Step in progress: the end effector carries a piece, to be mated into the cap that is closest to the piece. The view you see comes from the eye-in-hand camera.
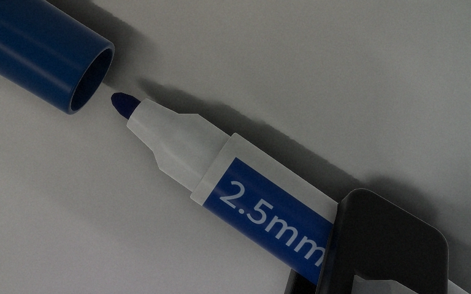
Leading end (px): (112, 95)
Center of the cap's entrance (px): (92, 79)
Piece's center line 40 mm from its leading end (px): (279, 211)
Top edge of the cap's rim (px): (111, 49)
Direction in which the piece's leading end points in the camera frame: [-0.82, -0.57, 0.02]

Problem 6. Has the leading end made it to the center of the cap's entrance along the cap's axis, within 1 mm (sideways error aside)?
No
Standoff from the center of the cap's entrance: 4 mm
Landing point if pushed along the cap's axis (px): (93, 84)

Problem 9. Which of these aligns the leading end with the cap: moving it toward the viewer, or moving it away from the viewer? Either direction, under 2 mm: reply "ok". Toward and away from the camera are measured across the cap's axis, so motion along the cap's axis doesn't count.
Toward

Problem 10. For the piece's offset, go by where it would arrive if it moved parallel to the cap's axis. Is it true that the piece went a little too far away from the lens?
Yes

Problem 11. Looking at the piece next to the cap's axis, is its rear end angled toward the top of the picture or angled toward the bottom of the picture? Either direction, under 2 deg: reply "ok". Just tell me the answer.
Down
